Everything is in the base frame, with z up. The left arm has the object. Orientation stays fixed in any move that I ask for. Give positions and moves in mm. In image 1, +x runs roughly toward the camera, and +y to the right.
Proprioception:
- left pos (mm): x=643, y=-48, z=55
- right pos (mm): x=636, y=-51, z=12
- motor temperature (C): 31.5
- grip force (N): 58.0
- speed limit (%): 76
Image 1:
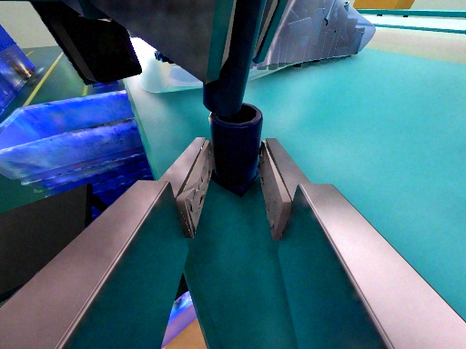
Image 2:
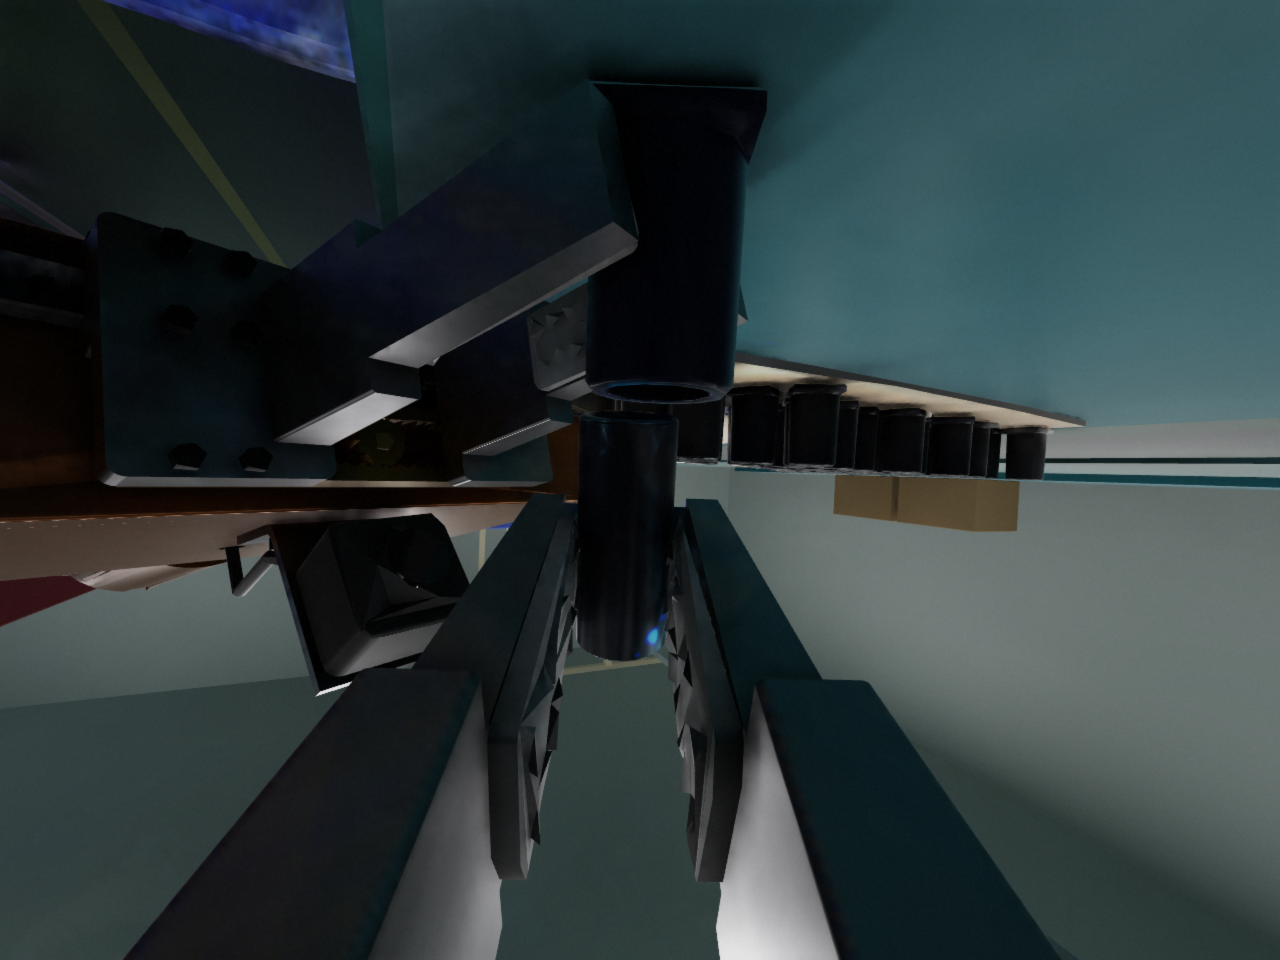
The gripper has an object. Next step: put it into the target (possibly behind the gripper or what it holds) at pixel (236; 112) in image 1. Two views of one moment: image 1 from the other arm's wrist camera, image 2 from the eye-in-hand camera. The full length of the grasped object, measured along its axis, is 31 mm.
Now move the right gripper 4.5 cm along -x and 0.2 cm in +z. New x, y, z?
x=591, y=-51, z=14

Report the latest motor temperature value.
31.5 C

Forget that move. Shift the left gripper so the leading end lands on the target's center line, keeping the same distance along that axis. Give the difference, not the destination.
x=-2, y=5, z=0
